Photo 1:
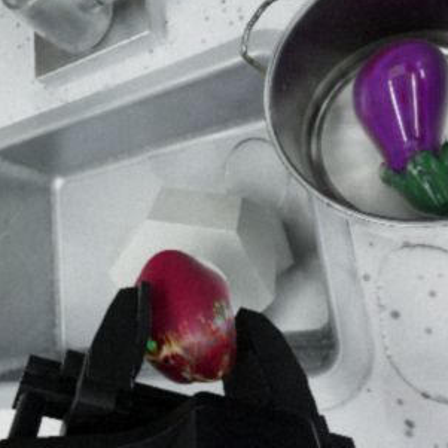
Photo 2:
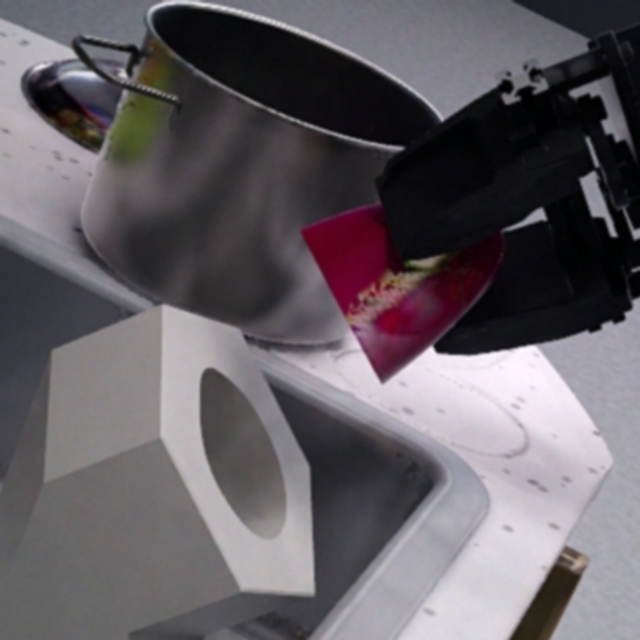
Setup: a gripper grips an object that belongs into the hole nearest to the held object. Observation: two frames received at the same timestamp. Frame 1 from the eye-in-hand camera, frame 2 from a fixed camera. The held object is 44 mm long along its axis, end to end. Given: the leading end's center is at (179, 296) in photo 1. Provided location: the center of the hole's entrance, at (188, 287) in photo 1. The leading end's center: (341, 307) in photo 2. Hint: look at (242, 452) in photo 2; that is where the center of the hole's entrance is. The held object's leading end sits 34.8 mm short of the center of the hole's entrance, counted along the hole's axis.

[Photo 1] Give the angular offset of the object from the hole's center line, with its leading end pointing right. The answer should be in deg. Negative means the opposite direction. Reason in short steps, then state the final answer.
Leading end at (179, 296)
30 mm back along its center line: (185, 343)
If it were straight, that would be at (162, 354)
The difference has a component of 19.2 px right
At about 2.9 px/mm, that's 19.2 / 2.9 = 6.6 mm
Its tail end leans asin(6.6 / 30) = 13° that way, so its leading end points left
Answer: -13

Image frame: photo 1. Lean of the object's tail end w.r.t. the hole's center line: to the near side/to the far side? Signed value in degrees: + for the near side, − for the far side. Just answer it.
14

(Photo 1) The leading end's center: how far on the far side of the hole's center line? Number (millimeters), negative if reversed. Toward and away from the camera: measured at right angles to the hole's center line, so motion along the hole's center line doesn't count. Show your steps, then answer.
Photo 1: leading end at (179, 296), hole at (188, 287)
Photo 2: leading end at (341, 307), hole at (242, 452)
Let g be the gap along the axis, d the offset away from photo 1's camera, and s the offset to the right in photo 1
s ≈ -2.5 mm
In photo 1 it looks 4.5 mm out along the axis: 0.68 g + 0.74 d + 0.01 s = 4.5
In photo 2 it looks 35.5 mm out along the axis: 0.92 g - 0.16 d + 0.35 s = 35.5
Solving: g = 35.0 mm, d = -26.1 mm
Answer: -26.1
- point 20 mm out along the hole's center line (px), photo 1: (180, 315)
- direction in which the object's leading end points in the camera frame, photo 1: [-0.04, -0.31, 0.95]
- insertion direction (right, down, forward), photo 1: [0.23, -0.47, 0.85]
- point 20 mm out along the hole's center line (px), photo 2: (312, 425)
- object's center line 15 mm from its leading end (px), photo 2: (394, 278)
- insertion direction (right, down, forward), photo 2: [-0.89, 0.34, 0.31]
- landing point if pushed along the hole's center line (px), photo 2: (219, 356)
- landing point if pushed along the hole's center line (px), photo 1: (194, 245)

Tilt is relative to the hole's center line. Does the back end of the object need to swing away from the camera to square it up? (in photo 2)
No

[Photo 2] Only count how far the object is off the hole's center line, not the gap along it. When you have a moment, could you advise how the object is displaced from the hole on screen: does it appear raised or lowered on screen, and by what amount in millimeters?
Raised, 24.4 mm

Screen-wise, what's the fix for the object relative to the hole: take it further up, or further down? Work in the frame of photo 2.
Take it further down on the screen.
